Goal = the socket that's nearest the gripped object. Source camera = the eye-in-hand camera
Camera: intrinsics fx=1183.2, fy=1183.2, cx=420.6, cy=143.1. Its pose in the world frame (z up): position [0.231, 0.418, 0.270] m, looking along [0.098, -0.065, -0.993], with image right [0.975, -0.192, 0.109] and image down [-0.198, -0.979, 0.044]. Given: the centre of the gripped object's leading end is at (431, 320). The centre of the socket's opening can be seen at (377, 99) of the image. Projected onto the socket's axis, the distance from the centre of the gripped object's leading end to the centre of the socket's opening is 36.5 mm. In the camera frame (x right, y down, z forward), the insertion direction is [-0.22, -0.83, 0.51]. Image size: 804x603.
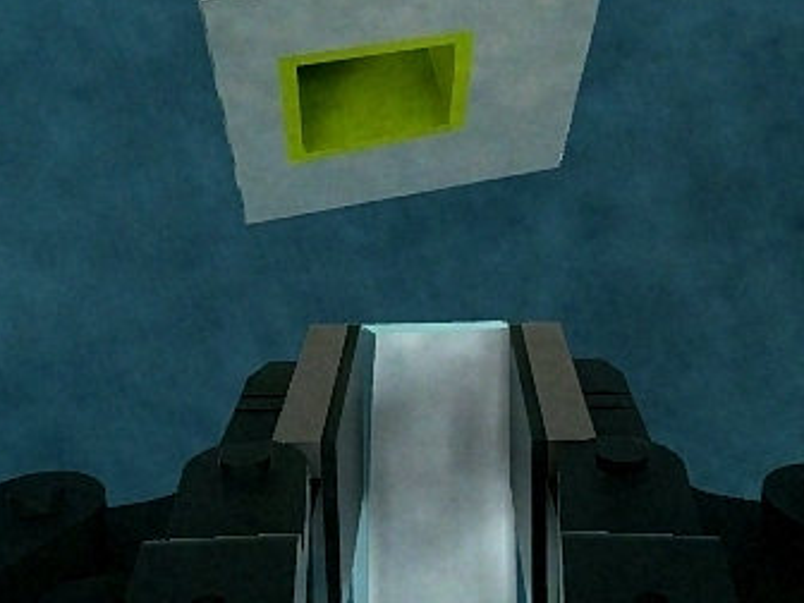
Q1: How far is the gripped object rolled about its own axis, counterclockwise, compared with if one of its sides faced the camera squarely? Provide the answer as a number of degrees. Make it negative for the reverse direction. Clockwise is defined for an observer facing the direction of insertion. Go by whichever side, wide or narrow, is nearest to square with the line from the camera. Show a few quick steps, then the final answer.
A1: Across its leading end, its midline runs from (360, 322) to (500, 318)
Square to the camera, that would run from (358, 323) to (504, 317)
So it's rolled about 15° clockwise
Answer: -15
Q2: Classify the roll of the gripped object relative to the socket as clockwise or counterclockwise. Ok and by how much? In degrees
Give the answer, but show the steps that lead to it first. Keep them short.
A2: Across its leading end, its midline runs from (360, 322) to (500, 318)
Matched to the socket, that would run from (358, 322) to (503, 317)
So it's rolled about 10° clockwise
Answer: 10° clockwise
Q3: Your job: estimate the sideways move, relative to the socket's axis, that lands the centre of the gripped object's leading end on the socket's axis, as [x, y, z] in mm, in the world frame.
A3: [0.0, 0.2, 0.2]
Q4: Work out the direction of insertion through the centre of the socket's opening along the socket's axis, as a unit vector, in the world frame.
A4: [0.00, 0.82, -0.57]
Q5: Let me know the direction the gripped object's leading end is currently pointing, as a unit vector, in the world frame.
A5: [0.17, 0.96, -0.23]
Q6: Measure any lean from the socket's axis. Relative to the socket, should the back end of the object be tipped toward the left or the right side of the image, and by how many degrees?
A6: Toward the right side, 12 degrees
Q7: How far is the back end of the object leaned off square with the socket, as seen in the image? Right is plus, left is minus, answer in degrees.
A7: -12°
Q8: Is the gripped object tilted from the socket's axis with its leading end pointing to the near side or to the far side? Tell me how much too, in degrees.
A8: 20° to the near side
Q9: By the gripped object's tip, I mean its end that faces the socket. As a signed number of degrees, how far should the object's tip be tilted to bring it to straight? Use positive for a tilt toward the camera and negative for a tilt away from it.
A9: -20°
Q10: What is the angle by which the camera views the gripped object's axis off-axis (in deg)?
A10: 88
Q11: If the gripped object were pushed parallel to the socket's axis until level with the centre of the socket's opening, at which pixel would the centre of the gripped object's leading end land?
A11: (377, 100)
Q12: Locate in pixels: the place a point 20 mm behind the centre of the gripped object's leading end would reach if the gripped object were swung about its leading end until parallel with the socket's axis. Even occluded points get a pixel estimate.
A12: (466, 463)
